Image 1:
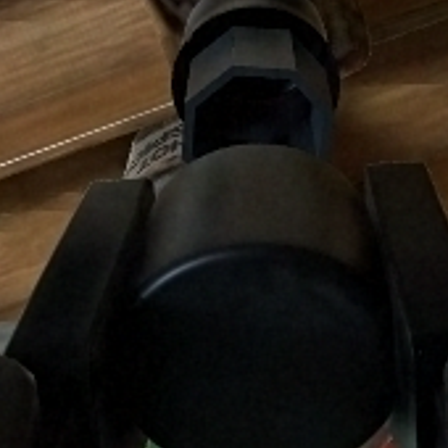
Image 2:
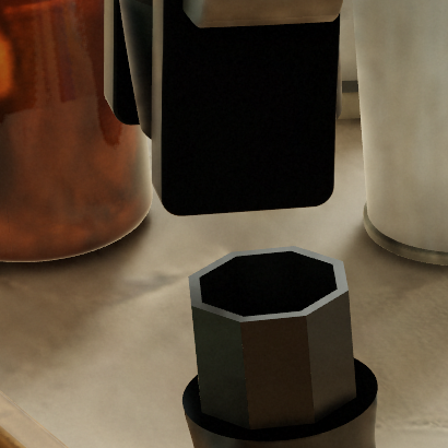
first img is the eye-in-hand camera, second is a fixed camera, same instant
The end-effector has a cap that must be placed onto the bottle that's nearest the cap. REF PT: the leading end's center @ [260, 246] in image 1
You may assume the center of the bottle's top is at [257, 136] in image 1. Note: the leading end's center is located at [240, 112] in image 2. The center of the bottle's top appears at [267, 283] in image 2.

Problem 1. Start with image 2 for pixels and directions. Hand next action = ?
Move the cap 1.6 mm right. Then push it straight on.
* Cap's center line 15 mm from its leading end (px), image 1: [259, 334]
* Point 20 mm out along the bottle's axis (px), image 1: [260, 213]
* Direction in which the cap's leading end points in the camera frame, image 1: [-0.02, -0.37, 0.93]
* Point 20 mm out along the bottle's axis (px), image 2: [255, 143]
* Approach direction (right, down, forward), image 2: [0.07, 0.89, 0.44]
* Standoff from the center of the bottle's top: 24.4 mm
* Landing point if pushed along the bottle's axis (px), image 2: [255, 284]
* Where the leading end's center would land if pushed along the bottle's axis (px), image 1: [257, 146]
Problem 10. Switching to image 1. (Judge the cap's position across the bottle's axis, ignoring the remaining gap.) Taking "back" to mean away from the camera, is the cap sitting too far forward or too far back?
too far back
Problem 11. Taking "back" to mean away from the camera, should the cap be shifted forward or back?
forward
